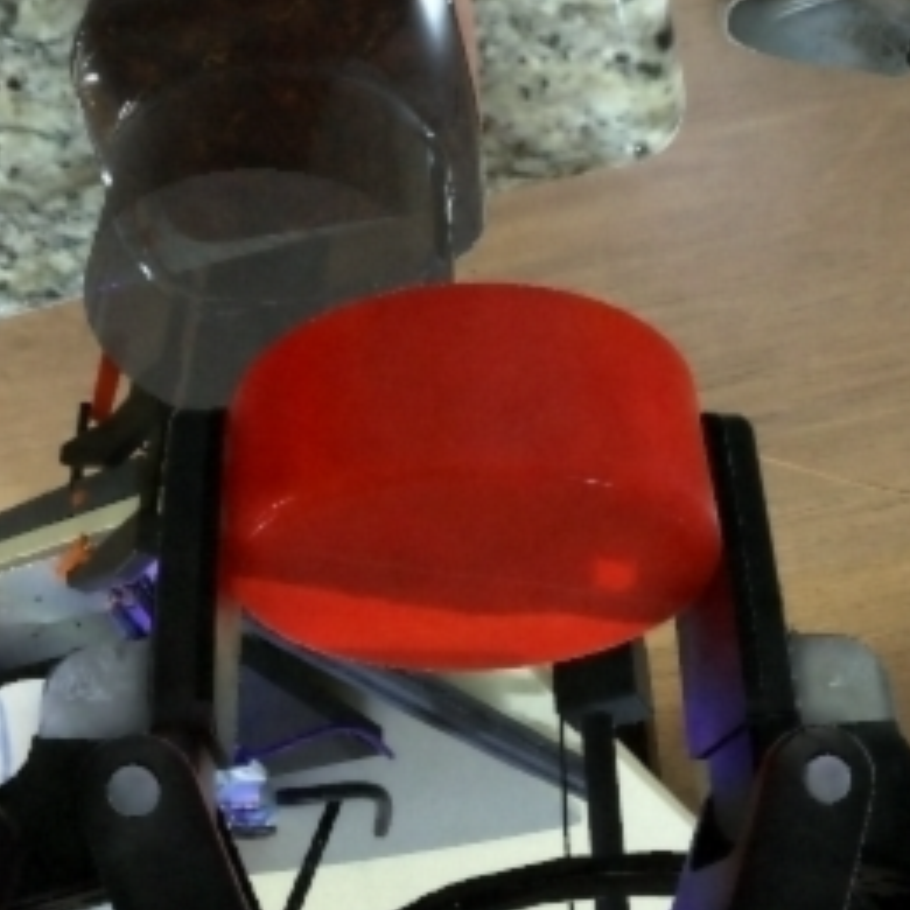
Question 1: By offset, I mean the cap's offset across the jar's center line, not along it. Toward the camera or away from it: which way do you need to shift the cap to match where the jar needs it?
Away
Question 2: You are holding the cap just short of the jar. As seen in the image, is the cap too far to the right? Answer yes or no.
Yes
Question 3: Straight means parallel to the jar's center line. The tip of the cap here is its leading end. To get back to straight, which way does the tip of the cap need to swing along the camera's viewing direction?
Away from the camera
